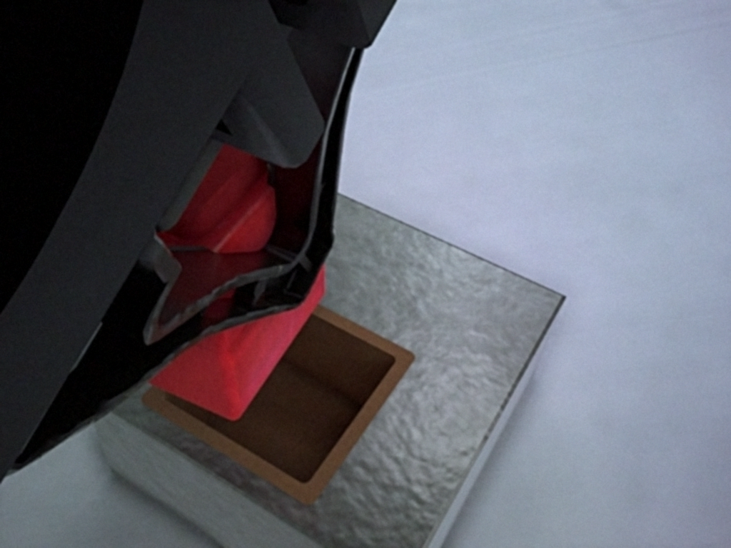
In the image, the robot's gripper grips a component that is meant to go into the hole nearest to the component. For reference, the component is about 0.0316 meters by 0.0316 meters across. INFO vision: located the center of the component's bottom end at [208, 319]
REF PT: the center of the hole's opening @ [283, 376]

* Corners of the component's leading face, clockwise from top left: [185, 236], [327, 289], [236, 423], [78, 351]
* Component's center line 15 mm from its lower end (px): [196, 261]
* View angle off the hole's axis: 35°
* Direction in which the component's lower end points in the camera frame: [-0.03, 0.68, 0.73]
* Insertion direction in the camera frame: [-0.07, 0.68, 0.73]
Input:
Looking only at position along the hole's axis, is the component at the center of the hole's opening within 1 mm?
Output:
No
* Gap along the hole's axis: 24 mm
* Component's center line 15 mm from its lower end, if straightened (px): [200, 260]
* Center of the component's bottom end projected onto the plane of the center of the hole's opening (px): [218, 393]
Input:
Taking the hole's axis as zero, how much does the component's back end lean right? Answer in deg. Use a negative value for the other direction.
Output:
-3
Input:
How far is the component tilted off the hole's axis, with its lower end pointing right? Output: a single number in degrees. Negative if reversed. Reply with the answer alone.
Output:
3
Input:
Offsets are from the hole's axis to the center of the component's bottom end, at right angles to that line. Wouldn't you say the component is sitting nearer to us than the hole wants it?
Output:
Yes
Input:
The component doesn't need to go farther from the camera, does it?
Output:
Yes, it does.
